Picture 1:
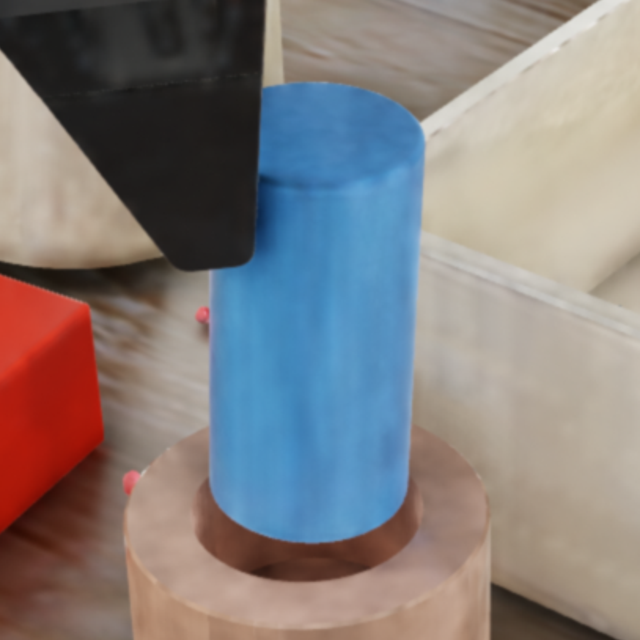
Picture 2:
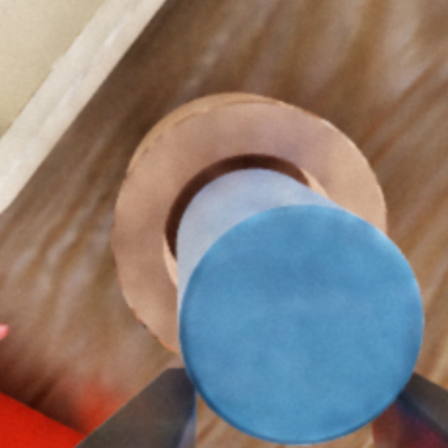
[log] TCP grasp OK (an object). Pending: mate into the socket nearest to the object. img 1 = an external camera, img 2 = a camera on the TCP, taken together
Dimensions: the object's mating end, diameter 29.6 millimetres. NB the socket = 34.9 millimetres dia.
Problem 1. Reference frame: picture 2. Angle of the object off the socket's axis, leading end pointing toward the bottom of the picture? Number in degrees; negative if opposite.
3.5
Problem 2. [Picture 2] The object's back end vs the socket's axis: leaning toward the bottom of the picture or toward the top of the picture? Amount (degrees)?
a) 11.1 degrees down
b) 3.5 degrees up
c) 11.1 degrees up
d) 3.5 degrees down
b
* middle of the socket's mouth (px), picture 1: (306, 509)
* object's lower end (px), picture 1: (308, 485)
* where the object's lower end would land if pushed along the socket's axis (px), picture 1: (309, 508)
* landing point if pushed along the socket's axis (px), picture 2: (251, 241)
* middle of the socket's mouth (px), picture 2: (252, 243)
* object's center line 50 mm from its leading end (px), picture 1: (318, 194)
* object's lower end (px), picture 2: (253, 246)
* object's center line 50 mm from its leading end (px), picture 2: (292, 307)
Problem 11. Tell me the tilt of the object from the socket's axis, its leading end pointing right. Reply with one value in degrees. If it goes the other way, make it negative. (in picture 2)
0.4
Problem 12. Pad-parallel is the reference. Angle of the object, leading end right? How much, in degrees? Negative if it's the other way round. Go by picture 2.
-2.2
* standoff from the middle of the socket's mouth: 4 mm
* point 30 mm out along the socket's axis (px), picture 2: (272, 283)
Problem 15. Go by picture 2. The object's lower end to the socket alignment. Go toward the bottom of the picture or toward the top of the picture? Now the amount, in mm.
0 mm
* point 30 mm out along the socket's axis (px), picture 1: (299, 343)
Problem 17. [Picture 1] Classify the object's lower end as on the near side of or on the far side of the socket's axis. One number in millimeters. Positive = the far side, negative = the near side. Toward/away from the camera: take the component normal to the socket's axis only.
0
